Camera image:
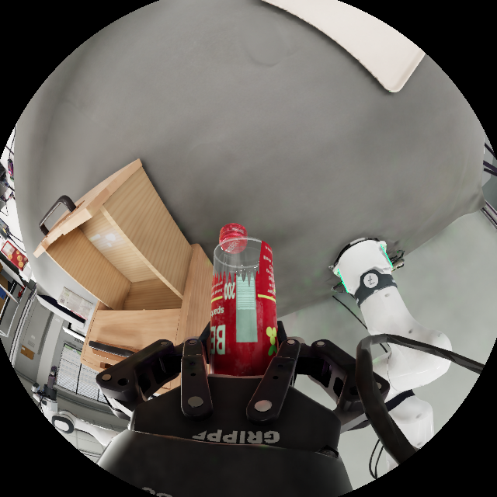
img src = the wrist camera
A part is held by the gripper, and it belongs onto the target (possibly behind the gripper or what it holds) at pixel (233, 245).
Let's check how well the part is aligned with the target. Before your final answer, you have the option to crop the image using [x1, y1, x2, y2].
[180, 180, 350, 350]
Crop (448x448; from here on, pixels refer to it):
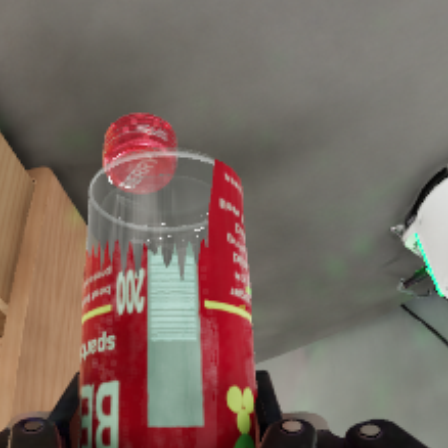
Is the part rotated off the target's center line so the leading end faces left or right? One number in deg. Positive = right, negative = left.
0
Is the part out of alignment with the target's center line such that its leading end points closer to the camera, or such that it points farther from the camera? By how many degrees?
11 degrees closer
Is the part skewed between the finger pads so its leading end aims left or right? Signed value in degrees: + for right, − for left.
-1
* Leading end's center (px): x=165, y=186
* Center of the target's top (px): x=139, y=172
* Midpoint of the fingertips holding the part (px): x=172, y=394
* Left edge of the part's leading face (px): x=95, y=185
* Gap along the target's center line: 0.7 cm
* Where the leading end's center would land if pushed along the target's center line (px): x=165, y=173
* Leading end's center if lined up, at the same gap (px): x=138, y=185
